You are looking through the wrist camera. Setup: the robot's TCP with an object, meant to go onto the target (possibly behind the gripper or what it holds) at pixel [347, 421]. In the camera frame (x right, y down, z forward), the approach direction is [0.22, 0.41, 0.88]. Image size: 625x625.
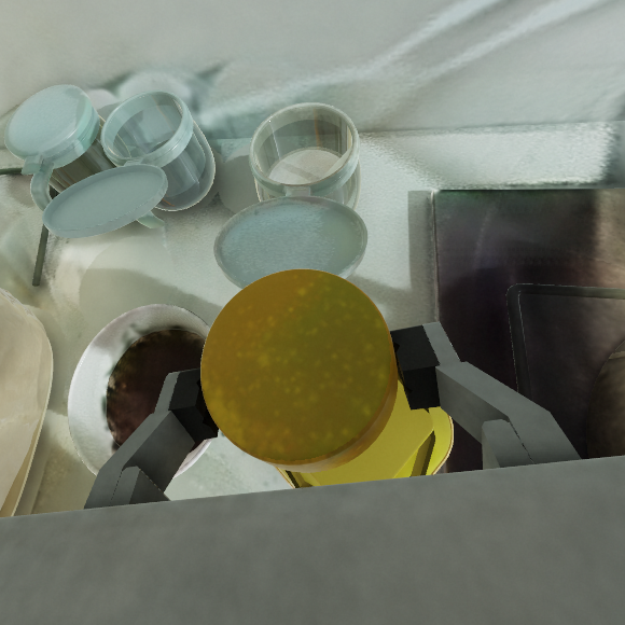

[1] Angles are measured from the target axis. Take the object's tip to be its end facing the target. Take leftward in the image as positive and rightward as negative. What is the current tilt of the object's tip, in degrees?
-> -7°
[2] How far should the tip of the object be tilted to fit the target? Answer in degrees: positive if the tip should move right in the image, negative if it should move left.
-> -7°
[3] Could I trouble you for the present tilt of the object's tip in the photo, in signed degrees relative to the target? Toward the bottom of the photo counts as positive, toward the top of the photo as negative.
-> +10°
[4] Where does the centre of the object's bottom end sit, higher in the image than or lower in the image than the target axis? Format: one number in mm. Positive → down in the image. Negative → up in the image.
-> -16.1
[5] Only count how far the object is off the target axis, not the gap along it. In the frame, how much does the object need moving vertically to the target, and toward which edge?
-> 16.1 mm, toward the bottom edge
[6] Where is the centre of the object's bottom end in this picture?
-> (303, 370)
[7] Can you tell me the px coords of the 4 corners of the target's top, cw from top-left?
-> (340, 334), (441, 422), (355, 527), (261, 420)
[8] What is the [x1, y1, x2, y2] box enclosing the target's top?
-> [261, 334, 441, 527]
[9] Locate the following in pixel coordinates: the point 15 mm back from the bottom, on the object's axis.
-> (292, 356)
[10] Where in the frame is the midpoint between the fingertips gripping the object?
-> (298, 358)
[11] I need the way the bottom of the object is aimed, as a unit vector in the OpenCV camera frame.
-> [0.34, 0.54, 0.77]
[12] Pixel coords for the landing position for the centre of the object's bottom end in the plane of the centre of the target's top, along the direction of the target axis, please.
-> (305, 373)
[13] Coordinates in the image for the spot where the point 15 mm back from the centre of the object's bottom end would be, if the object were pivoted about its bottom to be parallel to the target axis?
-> (298, 364)
